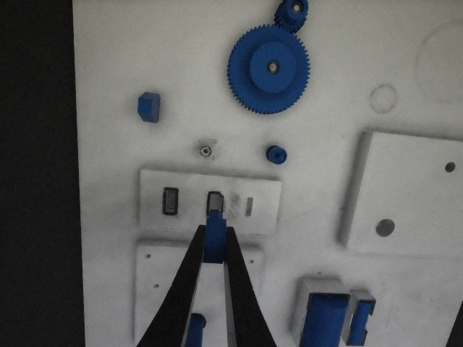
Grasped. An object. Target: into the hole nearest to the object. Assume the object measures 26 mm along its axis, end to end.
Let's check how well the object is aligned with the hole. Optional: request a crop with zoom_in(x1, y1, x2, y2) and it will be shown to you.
zoom_in(160, 180, 260, 280)
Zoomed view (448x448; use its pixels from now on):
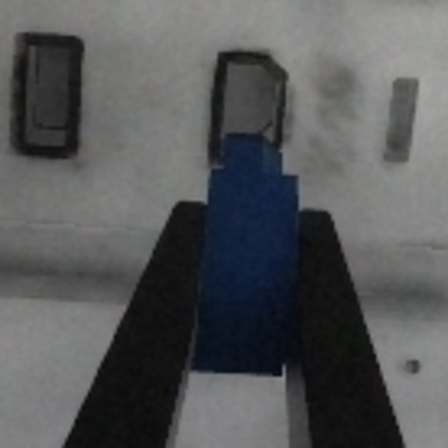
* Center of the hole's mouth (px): (249, 111)
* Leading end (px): (250, 181)
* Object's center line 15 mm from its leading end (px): (246, 252)
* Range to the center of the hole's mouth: 19.0 cm
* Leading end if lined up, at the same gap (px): (249, 198)
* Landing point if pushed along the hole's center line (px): (249, 97)

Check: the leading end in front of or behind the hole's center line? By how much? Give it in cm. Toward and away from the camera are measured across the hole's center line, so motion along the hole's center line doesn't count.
In front, 0.28 cm

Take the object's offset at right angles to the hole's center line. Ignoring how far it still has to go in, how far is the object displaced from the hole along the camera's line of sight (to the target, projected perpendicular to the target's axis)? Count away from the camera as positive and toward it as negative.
-2.8 mm

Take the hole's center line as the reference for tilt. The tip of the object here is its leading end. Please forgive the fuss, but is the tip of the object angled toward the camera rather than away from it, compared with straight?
Yes

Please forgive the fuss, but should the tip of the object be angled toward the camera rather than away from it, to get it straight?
No
